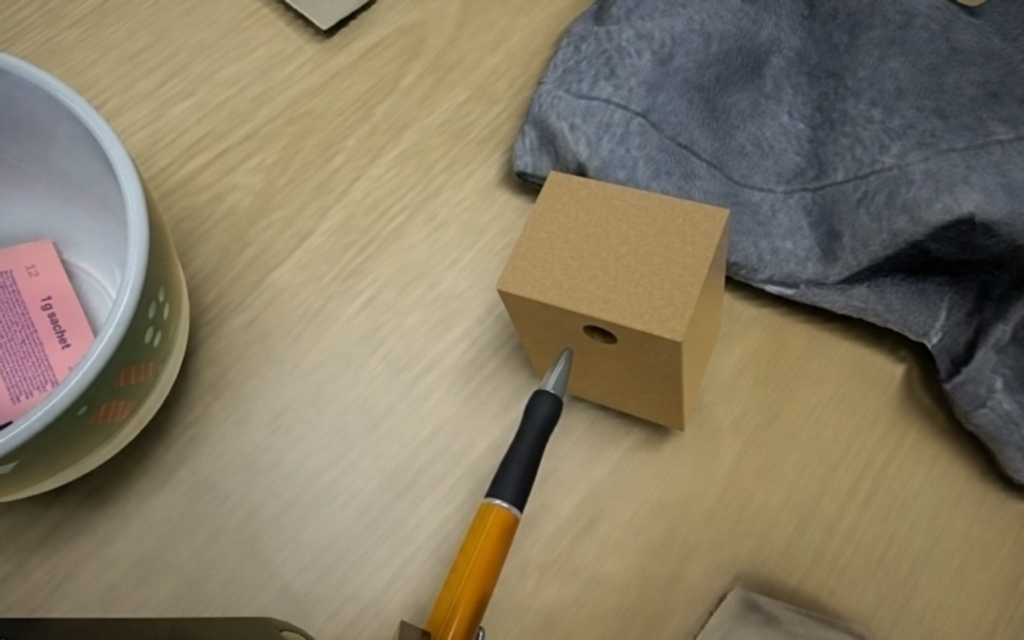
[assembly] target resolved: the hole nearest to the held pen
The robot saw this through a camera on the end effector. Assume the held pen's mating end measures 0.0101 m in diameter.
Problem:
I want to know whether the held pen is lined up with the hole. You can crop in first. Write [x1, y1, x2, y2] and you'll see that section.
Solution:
[460, 290, 660, 490]
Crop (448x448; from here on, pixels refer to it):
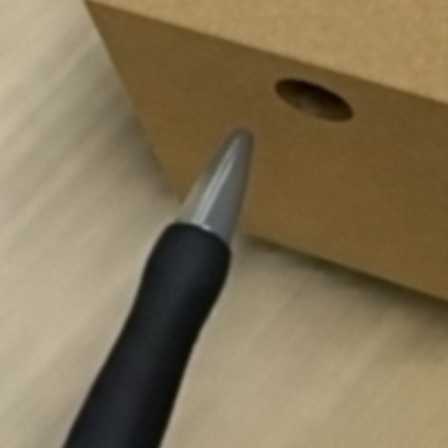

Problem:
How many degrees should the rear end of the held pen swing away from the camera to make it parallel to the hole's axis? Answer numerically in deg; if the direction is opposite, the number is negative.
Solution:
11

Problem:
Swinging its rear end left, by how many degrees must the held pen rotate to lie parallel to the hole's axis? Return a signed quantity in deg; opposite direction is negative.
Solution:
0

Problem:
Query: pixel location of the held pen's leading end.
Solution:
(244, 132)

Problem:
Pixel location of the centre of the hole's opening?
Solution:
(313, 100)

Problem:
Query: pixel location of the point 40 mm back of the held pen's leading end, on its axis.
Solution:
(132, 398)

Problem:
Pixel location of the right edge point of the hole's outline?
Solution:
(353, 116)

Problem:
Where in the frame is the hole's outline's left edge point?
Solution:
(274, 84)

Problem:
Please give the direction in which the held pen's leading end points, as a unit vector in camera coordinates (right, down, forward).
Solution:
[0.37, -0.77, 0.52]

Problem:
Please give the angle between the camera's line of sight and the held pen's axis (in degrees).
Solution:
59°

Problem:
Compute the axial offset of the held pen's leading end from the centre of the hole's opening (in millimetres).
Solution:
7.3 mm

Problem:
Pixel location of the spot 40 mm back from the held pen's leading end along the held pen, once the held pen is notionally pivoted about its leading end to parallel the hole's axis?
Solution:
(124, 414)

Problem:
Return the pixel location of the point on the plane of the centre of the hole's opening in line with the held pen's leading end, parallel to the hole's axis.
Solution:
(264, 85)
